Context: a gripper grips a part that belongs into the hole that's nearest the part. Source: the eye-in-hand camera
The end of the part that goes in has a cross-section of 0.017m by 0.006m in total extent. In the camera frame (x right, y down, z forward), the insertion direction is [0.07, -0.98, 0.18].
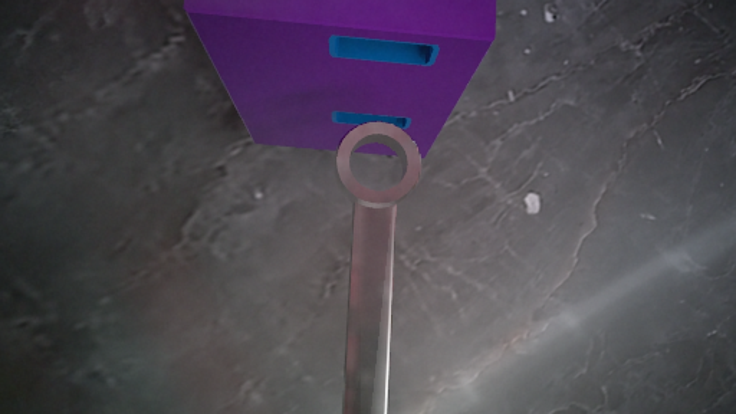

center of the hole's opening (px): (383, 51)
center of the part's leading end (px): (378, 124)
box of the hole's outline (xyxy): [334, 36, 434, 64]
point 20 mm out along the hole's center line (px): (375, 147)
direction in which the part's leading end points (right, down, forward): [0.04, -0.98, 0.17]

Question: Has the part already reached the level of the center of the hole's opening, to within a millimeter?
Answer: no
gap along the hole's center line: 14.6 mm
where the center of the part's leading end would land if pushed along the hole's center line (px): (383, 55)
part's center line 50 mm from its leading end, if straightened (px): (358, 387)

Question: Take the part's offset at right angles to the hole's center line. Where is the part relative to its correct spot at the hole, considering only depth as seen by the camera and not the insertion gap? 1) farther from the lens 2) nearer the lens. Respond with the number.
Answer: 1

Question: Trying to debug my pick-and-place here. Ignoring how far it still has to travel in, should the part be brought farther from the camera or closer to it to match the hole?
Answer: Closer

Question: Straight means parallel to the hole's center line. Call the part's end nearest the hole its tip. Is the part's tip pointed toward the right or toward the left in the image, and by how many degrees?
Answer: Toward the left, 2°

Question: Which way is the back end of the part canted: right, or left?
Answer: It's canted right.

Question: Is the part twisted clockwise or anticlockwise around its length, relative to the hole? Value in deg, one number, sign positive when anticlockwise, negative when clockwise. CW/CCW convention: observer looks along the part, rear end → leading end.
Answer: -3

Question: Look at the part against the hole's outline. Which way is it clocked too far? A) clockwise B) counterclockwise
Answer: A
